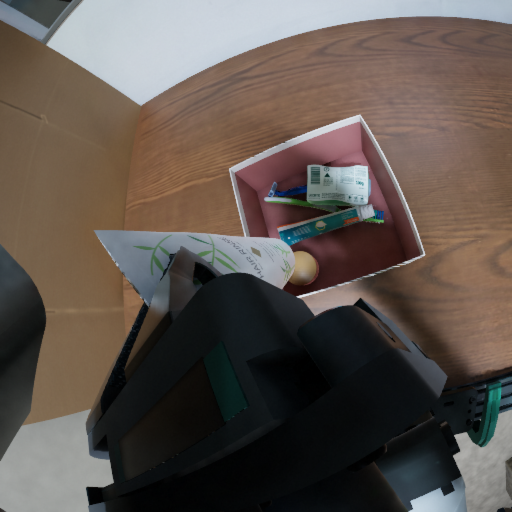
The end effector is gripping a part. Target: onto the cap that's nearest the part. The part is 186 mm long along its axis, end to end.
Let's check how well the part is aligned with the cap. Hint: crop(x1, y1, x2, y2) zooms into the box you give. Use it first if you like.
crop(120, 100, 390, 370)
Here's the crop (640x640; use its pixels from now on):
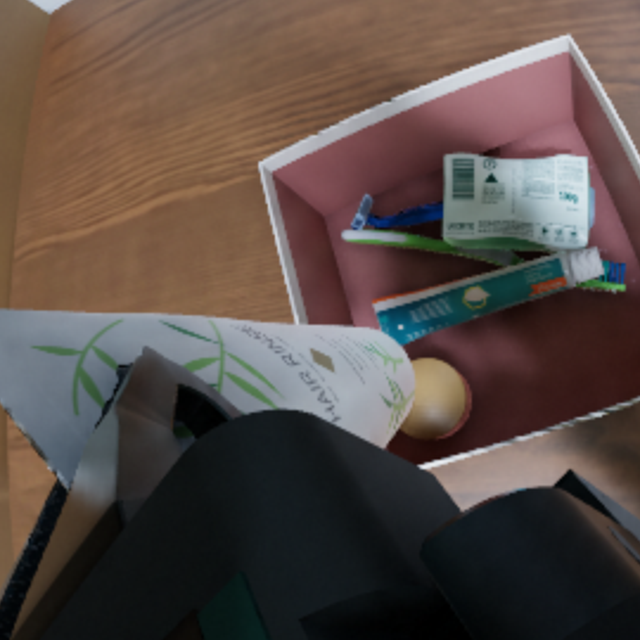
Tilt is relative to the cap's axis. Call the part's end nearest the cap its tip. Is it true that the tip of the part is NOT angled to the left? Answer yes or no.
no
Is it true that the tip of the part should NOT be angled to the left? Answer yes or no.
yes
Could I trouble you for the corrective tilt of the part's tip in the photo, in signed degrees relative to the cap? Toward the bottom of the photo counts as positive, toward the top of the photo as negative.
+10°
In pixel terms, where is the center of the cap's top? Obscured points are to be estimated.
(425, 398)
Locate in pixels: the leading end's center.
(360, 384)
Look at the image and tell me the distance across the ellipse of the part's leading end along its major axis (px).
113 px
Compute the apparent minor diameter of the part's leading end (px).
108 px
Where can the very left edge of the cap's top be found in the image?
(386, 399)
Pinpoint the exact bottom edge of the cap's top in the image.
(426, 439)
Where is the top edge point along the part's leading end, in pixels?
(357, 327)
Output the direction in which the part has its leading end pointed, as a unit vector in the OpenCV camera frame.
[0.29, -0.05, 0.96]
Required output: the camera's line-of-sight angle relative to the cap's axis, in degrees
14°
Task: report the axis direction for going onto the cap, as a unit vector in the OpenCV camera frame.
[0.40, 0.12, 0.91]
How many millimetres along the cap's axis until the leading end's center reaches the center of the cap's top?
Hard to tell from nearly end-on: about 77 to 113 mm. A side view would settle it.
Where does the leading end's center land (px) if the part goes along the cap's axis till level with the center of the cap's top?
(415, 400)
